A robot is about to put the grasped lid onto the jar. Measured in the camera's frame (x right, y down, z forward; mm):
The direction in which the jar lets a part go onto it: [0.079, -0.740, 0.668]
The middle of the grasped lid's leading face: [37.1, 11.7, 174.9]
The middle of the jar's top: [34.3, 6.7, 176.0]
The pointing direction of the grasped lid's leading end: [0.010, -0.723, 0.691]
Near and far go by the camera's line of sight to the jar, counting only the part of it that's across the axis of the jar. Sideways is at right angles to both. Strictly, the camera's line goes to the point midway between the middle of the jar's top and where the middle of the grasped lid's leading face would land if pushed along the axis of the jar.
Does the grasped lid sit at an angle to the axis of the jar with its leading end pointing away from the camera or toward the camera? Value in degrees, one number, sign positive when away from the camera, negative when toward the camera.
1
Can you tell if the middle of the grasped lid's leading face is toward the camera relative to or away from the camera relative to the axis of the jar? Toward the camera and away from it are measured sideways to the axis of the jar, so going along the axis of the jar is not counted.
Away
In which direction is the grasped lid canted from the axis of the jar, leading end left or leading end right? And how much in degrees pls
4° left
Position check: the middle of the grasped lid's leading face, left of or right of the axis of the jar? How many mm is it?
2.6 mm right
